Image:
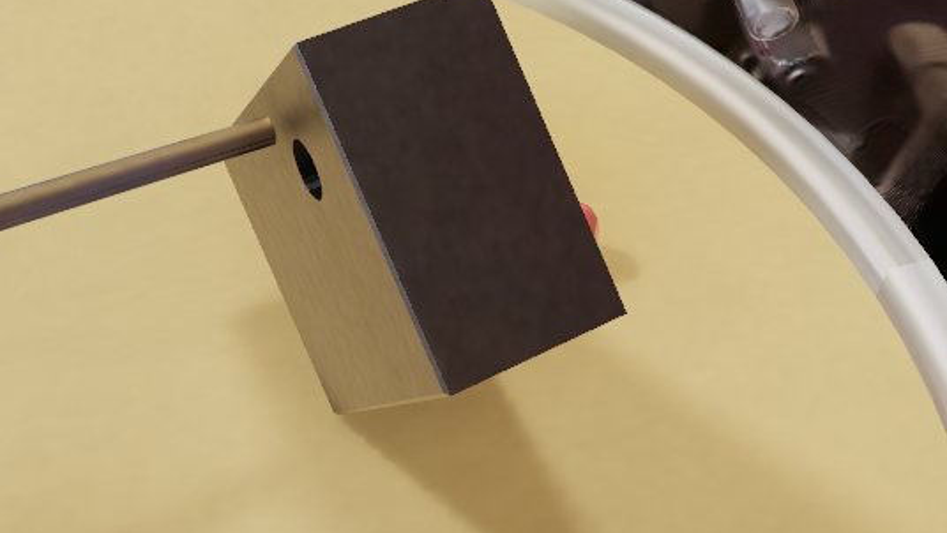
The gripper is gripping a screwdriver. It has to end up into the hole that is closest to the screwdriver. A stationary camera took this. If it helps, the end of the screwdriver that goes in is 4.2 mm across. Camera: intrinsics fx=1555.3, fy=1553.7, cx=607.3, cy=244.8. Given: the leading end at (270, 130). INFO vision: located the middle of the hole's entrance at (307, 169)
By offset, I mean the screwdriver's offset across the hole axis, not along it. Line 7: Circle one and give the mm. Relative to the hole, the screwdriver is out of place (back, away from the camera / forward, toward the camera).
Back, away from the camera, 4.3 mm

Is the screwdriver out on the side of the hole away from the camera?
Yes

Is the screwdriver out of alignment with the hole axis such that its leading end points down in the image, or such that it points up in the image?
down

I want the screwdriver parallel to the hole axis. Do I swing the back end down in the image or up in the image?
down

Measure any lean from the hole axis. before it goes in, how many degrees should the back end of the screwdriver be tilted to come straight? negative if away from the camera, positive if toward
-3.3°
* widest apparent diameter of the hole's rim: 66 px
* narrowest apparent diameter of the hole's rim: 17 px
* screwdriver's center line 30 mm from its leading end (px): (44, 199)
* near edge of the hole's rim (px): (315, 167)
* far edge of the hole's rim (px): (299, 172)
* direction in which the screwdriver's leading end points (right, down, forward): [0.83, -0.32, 0.46]
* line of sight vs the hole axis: 75.1°
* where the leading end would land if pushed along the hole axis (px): (280, 126)
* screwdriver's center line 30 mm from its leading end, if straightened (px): (47, 212)
